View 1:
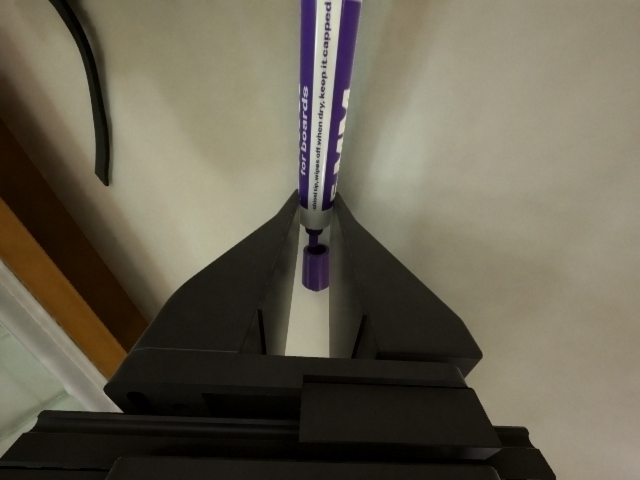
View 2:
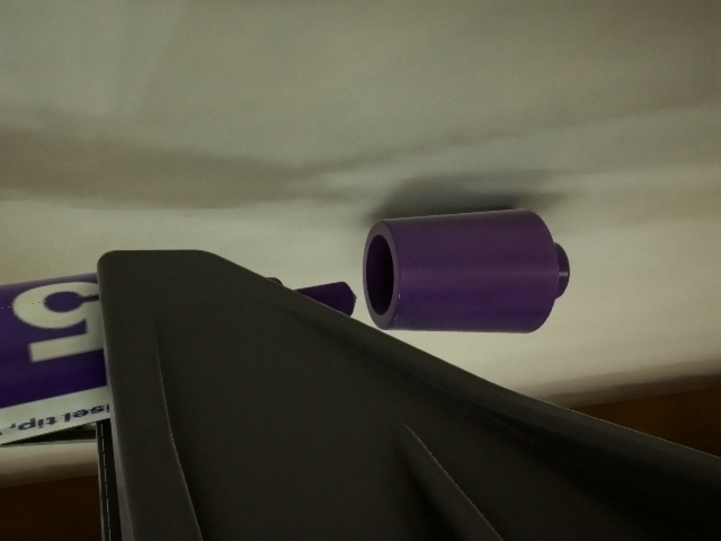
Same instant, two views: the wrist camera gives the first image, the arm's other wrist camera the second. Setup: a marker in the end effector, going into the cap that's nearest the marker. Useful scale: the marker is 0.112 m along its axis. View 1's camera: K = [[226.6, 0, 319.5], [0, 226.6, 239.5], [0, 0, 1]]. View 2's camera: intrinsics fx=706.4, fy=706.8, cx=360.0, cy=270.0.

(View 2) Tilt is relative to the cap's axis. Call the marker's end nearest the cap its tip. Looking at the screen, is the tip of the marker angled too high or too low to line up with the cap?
Too high
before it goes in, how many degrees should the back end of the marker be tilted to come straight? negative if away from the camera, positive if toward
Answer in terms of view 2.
-13°
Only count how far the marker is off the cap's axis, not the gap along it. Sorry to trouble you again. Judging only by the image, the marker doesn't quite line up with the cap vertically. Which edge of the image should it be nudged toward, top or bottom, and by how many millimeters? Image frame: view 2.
Top, 3.0 mm
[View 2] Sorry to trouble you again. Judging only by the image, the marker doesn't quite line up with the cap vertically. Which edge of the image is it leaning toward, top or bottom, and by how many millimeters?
Bottom, 3.0 mm
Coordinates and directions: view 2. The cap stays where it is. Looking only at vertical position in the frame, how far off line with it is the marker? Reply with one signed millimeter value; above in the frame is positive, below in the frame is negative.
-3.0 mm
